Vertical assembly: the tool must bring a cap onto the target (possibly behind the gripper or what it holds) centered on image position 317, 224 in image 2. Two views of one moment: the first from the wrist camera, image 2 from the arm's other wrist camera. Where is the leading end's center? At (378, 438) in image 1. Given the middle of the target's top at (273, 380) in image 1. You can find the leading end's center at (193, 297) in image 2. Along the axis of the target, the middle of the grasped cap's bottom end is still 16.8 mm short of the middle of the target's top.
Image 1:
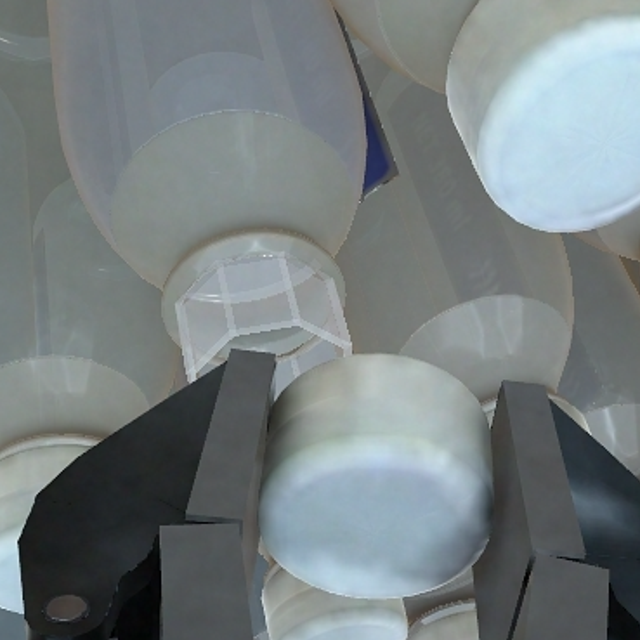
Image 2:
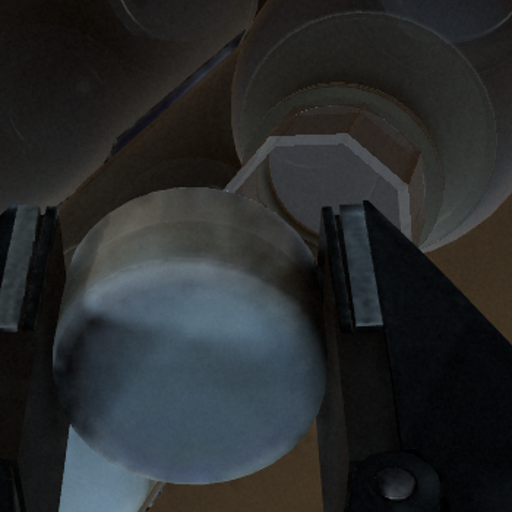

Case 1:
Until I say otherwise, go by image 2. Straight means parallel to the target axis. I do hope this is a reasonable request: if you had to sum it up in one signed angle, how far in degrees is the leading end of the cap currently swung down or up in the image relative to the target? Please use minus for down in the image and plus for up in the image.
+7.4°

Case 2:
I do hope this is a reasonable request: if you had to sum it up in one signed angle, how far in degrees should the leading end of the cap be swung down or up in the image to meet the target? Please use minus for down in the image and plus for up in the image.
-7.4°

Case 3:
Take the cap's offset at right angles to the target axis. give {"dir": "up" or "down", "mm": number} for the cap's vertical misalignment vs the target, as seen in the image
{"dir": "down", "mm": 5}

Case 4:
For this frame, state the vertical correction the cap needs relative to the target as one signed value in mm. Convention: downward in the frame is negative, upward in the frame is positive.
+5 mm

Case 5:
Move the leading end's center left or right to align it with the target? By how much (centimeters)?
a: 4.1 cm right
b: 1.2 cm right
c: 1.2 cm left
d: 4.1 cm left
b

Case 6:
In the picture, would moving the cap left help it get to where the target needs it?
No

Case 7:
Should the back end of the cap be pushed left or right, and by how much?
Left, 15.3°

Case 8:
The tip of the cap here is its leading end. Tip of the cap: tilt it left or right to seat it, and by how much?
Right by 15.3°
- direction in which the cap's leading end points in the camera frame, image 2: [0.03, -0.48, 0.88]
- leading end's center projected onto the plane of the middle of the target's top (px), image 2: (229, 246)
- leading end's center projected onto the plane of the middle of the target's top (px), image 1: (353, 352)
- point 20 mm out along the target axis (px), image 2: (284, 285)
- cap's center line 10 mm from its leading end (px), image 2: (191, 344)
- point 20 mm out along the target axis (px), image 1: (296, 485)
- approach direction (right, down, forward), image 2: [0.29, -0.35, 0.89]
